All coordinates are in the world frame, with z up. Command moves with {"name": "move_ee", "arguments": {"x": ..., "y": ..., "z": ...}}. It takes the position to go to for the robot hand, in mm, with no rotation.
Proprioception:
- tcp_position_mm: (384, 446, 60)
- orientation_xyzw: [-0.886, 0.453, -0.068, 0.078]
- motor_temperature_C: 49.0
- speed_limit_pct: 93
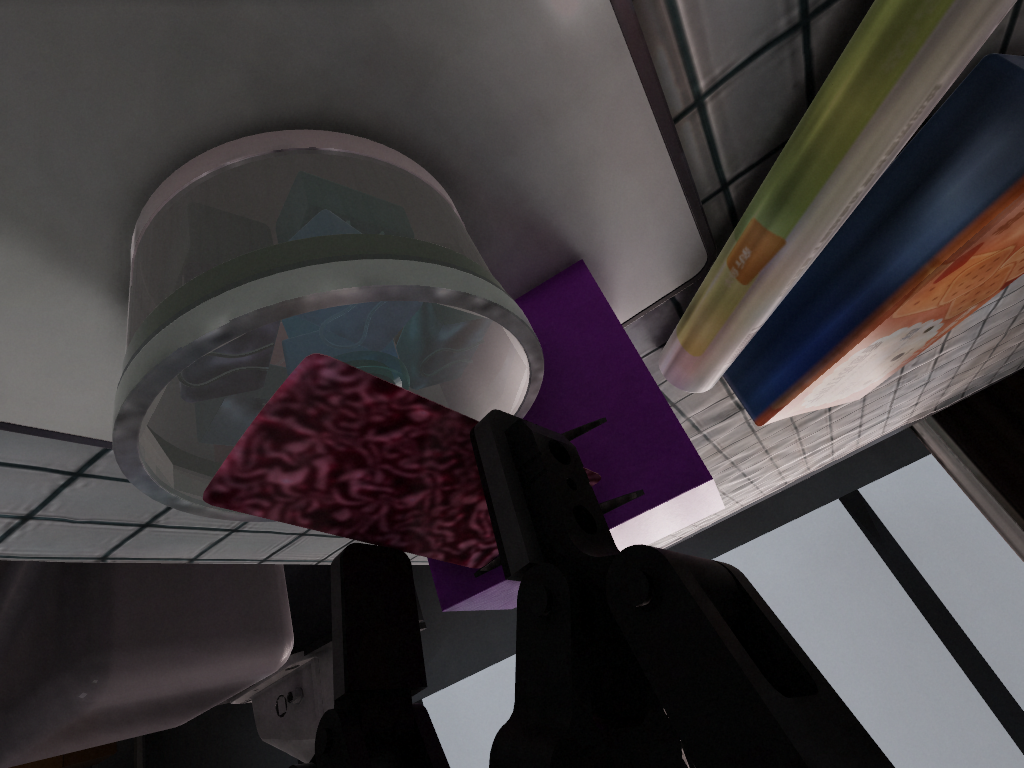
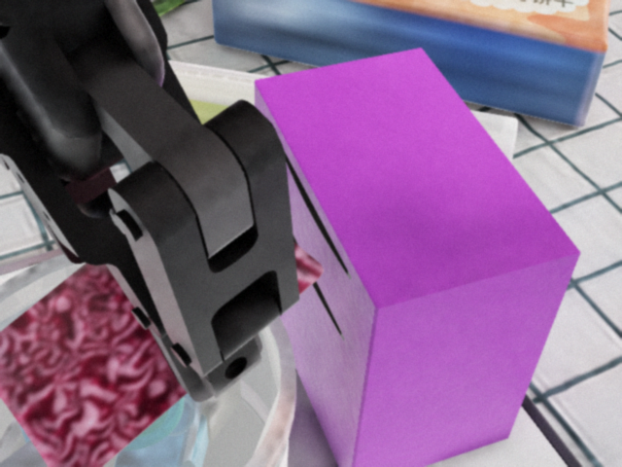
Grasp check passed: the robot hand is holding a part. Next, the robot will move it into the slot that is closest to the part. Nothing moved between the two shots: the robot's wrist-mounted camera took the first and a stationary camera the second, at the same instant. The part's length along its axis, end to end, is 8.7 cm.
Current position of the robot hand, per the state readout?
(384, 446, 60)
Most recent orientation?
[-0.886, 0.453, -0.068, 0.078]
